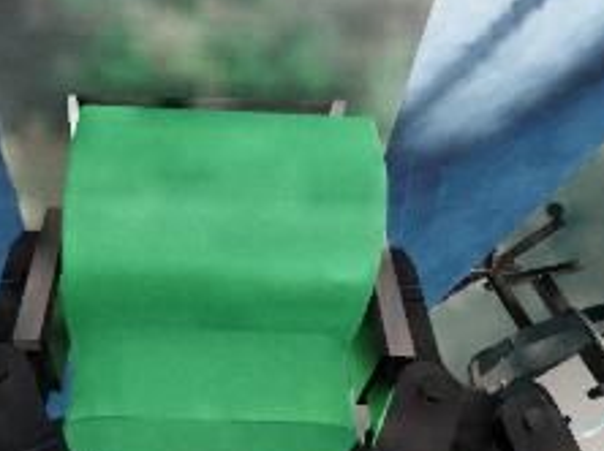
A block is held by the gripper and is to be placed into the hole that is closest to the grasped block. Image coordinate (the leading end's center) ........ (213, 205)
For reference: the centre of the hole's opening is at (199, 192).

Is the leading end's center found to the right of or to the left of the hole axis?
right
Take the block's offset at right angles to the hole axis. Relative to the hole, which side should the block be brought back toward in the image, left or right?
Left
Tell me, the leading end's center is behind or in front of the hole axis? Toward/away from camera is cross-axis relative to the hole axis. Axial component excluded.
in front
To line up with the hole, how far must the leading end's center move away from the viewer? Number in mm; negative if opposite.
4.5
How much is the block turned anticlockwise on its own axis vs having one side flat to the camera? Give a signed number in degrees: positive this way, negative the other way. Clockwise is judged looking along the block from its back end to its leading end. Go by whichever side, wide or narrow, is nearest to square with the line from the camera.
-3
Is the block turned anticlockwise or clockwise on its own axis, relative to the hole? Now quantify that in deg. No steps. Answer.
clockwise, 1°
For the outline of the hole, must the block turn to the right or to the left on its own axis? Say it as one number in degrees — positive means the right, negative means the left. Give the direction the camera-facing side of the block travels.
-1
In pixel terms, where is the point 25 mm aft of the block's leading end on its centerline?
(213, 283)
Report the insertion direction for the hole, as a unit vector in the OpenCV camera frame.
[-0.01, -0.76, 0.65]
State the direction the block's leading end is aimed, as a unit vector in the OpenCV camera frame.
[0.01, -0.76, 0.65]
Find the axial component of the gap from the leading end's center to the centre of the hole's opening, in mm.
9.2 mm
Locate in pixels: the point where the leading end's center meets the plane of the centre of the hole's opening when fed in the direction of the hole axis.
(213, 180)
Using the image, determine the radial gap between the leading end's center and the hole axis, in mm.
5.8 mm
